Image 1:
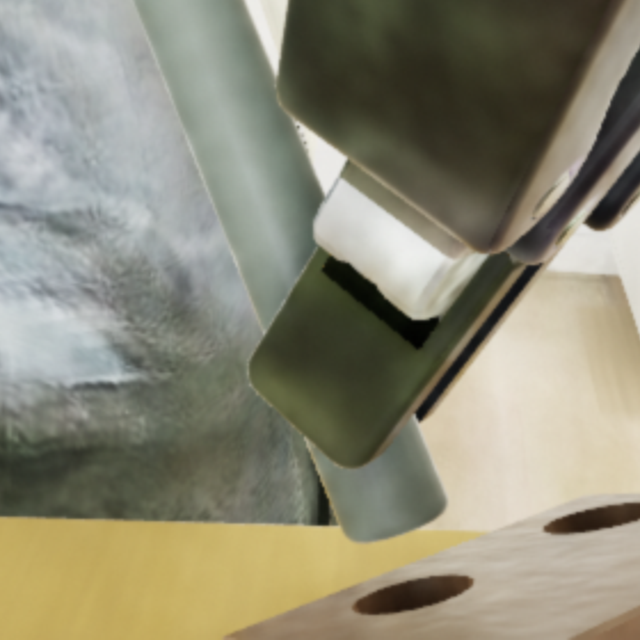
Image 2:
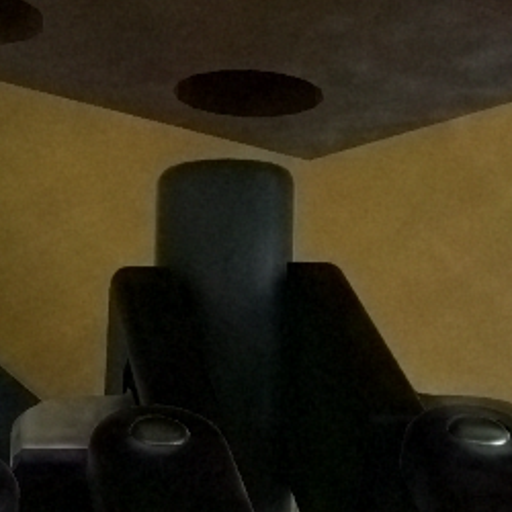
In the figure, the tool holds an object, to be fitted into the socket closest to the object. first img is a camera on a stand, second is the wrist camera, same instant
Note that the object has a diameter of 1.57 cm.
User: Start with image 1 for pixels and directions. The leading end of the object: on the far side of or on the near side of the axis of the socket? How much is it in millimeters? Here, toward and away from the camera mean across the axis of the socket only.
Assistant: Far side, 1.7 mm
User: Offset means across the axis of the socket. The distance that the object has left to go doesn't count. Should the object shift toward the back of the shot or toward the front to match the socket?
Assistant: Toward the front
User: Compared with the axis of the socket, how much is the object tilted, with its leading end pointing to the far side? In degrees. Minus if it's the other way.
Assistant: 2
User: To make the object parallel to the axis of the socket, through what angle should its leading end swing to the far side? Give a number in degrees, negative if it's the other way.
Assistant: -2
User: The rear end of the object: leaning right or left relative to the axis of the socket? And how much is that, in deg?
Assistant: Left, 5 deg
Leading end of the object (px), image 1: [399, 526]
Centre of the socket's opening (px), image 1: [412, 594]
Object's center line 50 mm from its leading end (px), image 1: [271, 207]
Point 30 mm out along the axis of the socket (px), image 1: [350, 389]
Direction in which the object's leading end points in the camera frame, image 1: [0.36, 0.93, -0.10]
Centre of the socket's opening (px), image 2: [247, 94]
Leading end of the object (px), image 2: [225, 169]
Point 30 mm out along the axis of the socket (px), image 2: [229, 347]
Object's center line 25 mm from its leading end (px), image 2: [222, 384]
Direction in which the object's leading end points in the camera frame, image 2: [0.03, -0.99, 0.10]
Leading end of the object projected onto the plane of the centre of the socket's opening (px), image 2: [231, 92]
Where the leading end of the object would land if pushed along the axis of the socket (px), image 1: [418, 589]
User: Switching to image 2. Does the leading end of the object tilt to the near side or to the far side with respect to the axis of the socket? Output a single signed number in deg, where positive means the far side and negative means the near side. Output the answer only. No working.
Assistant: -4
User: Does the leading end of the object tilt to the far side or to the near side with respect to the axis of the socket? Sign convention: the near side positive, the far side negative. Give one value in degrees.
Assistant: 4
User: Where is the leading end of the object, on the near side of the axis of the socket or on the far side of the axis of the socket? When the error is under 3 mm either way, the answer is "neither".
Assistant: neither
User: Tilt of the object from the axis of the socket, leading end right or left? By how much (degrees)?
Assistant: Left, 4 deg
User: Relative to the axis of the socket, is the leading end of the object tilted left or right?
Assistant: Left
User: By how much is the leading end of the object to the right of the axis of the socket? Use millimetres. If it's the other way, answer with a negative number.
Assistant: -1.9
